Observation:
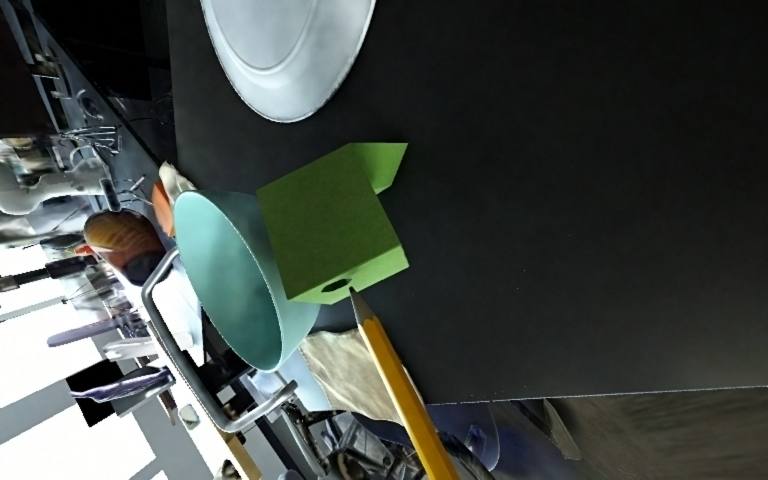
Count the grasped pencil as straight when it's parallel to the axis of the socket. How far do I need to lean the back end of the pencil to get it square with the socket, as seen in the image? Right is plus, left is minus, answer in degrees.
-5°

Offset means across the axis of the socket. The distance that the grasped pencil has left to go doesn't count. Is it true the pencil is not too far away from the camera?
Yes

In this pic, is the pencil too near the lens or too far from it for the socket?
Too near

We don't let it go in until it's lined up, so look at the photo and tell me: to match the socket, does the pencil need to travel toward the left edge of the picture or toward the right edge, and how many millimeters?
Toward the left edge, 4.7 mm

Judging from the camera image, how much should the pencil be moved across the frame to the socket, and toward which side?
4.7 mm toward the left

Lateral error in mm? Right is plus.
4.7 mm
